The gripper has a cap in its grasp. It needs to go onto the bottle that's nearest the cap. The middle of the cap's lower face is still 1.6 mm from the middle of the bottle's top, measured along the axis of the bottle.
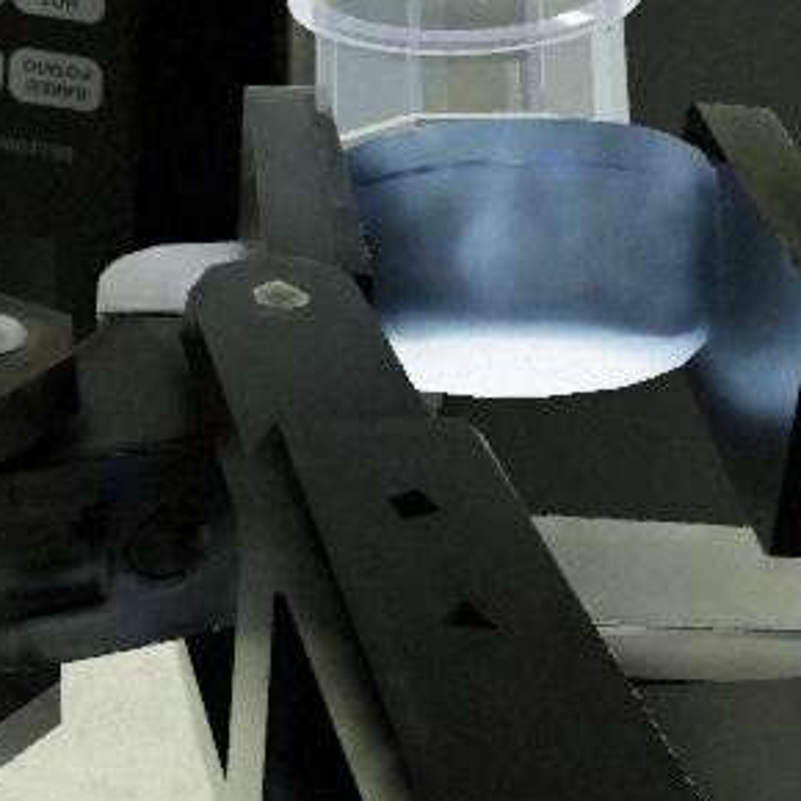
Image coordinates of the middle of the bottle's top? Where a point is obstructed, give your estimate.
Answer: [470, 157]
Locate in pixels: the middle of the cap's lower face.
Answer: [510, 175]
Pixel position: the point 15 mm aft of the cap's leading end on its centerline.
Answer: [517, 352]
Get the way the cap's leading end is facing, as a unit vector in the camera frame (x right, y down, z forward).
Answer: [0.02, -0.93, 0.36]
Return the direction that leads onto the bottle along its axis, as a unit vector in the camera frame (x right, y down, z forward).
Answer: [0.02, -0.95, 0.31]
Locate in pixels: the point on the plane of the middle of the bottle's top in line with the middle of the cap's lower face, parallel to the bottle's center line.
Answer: [510, 157]
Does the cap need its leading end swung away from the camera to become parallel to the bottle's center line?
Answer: no
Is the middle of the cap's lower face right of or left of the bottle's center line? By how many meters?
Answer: right, 0.0033 m
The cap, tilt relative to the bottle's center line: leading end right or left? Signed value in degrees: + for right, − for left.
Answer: 0
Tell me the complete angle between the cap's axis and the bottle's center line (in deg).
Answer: 3°
